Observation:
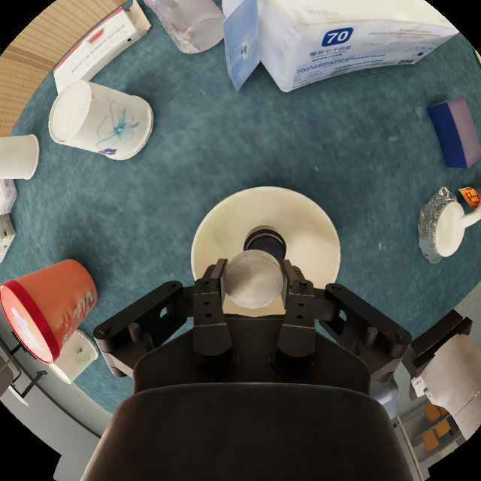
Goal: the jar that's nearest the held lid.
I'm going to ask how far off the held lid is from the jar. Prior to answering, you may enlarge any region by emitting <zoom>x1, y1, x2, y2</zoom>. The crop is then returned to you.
<zoom>200, 200, 310, 310</zoom>
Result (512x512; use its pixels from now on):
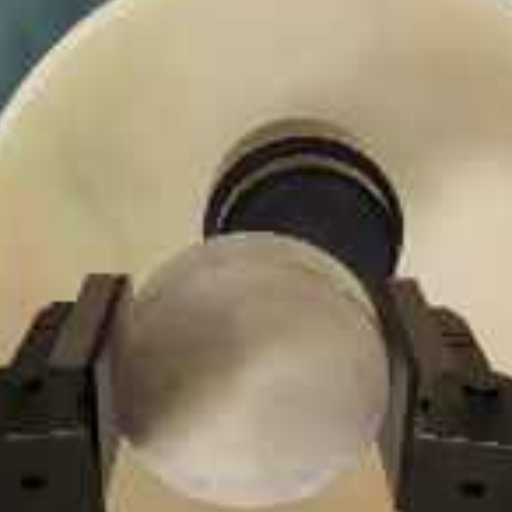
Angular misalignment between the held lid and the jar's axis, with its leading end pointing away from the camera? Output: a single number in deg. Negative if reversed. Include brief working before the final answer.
Leading end at (251, 355)
10 mm back along its center line: (251, 384)
If it were straight, that would be at (251, 385)
The difference has a component of 1.0 px toward the camera
At about 6.12 px/mm, that's 1.0 / 6.12 = 0.2 mm
Its back end leans asin(0.2 / 10) = 1° that way, so its leading end points away from the camera
Answer: 1
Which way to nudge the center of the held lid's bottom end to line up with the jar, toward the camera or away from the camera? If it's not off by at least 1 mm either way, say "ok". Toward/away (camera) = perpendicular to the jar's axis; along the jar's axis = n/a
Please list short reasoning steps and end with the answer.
Leading end at (251, 355), jar at (307, 259)
Gap along the axis ≈ 34.2 mm
Pushed straight on, it lands at (250, 273)
Its miss has a component of 8.7 px away from the camera
Scale that way ≈ 5.04 px/mm
Offset = 8.7 / 5.04 = 1.7 mm
Answer: Toward
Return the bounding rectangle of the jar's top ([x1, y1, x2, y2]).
[215, 171, 397, 341]
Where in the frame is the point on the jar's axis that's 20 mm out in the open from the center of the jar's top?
(315, 301)
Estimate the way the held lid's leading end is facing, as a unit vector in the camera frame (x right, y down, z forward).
[0.06, -0.27, 0.96]
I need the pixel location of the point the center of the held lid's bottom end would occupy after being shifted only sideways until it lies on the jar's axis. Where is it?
(321, 338)
